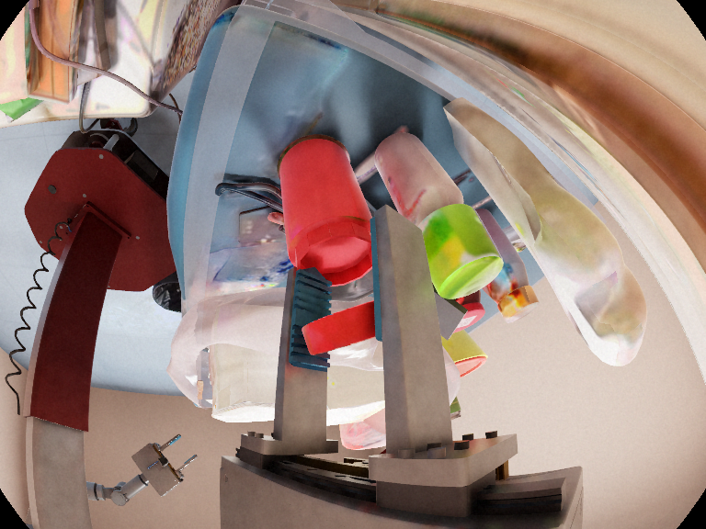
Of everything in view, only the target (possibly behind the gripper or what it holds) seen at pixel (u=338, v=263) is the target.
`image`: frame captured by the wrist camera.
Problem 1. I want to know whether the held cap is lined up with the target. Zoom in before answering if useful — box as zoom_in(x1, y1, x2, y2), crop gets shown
zoom_in(240, 170, 460, 390)
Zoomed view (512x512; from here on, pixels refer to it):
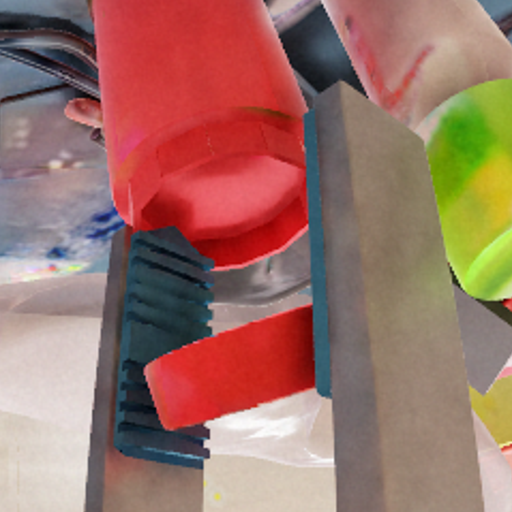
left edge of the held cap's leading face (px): (145,367)
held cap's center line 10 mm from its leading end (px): (290,381)
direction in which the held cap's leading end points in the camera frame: [-0.31, -0.92, 0.24]
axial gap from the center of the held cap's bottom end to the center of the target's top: 31.1 mm
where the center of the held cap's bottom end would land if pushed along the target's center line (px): (235,193)
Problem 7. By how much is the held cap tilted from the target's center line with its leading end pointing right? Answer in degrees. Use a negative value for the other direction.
-3.0
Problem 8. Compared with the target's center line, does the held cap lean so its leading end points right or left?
left
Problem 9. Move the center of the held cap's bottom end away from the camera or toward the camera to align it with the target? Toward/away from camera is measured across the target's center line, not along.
away
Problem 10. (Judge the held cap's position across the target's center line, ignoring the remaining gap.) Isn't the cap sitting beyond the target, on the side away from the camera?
No
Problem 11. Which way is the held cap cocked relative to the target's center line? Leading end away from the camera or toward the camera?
toward
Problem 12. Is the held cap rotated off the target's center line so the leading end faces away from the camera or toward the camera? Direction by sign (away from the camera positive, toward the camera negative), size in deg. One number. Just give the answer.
-21.2
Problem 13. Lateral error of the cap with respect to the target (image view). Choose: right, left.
Right
